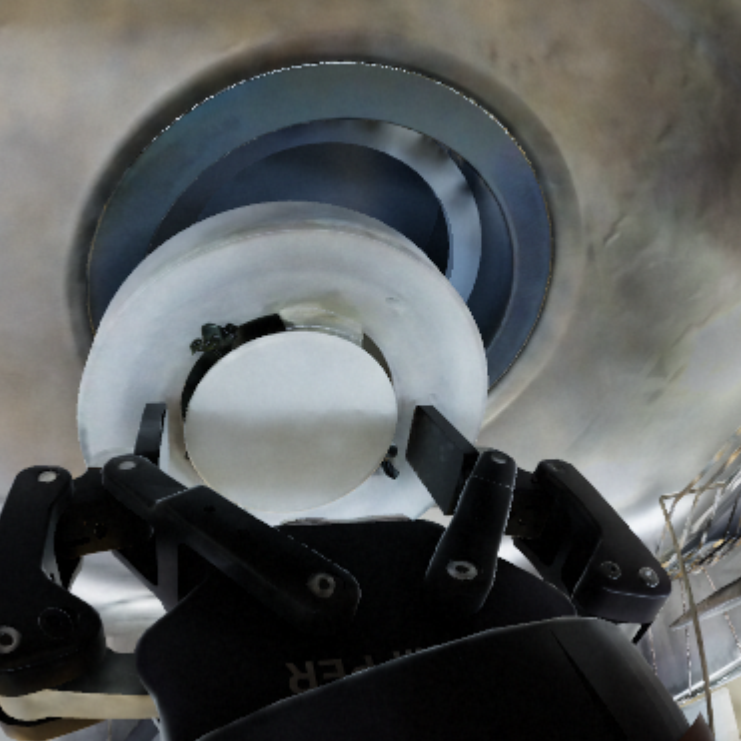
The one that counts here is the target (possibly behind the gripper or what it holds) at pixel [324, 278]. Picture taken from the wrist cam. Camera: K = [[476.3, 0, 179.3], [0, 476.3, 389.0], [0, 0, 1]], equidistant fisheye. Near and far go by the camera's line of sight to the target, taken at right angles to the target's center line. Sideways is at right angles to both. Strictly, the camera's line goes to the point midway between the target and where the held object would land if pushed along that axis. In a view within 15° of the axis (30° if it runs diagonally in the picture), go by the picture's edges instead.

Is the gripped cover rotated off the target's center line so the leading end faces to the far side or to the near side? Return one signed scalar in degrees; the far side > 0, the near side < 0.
15
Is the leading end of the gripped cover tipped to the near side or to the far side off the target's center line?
far side
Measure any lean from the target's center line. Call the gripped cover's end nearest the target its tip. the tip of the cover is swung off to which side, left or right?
left
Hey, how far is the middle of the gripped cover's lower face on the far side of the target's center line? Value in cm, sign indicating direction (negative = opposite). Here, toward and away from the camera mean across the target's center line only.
1.14
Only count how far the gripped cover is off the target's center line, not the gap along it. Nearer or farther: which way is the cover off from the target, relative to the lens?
Farther
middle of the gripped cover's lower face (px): (289, 403)
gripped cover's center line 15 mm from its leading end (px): (296, 426)
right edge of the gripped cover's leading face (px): (468, 343)
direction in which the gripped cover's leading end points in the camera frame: [0.03, -0.50, 0.86]
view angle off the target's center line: 36°
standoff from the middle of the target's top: 5.16 cm
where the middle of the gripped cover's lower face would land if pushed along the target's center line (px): (271, 316)
